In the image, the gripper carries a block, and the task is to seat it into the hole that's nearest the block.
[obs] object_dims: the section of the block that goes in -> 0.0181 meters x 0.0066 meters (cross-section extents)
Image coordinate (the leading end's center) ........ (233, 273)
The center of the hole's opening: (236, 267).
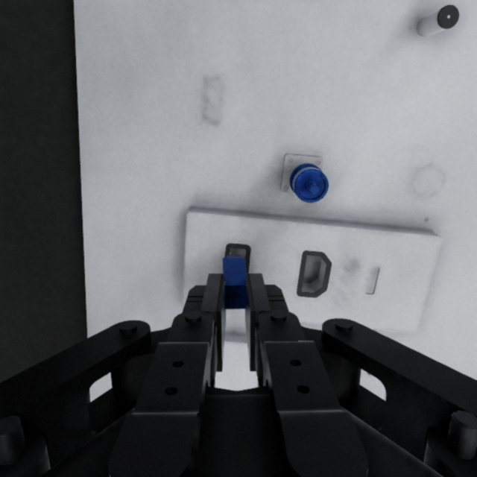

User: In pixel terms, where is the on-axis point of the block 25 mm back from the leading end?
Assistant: (235, 295)
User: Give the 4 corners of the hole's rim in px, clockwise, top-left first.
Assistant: (230, 247), (246, 249), (242, 287), (226, 285)
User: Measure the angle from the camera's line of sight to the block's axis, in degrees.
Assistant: 20°
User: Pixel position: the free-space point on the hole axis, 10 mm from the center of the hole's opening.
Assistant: (235, 276)
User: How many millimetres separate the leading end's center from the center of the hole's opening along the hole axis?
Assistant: 8.2 mm
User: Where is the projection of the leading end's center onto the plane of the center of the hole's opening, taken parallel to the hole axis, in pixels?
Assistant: (234, 266)
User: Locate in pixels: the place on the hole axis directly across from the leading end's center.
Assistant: (235, 274)
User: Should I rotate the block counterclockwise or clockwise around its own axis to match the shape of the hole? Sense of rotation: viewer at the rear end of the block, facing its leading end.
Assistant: clockwise
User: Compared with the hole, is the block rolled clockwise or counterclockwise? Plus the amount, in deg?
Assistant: counterclockwise, 6°
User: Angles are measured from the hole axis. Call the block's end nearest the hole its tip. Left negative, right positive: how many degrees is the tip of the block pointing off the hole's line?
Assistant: -3°
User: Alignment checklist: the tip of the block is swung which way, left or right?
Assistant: left
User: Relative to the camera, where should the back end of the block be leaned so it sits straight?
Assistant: Away from the camera
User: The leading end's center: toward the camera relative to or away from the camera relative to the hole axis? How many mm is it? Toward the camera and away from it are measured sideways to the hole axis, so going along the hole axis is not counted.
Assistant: toward, 0.6 mm
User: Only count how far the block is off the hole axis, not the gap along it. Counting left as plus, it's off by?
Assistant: 1.0 mm
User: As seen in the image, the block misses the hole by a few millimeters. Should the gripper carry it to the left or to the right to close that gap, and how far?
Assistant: To the right, 1.0 mm
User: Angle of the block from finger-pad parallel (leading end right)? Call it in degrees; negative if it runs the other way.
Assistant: -1
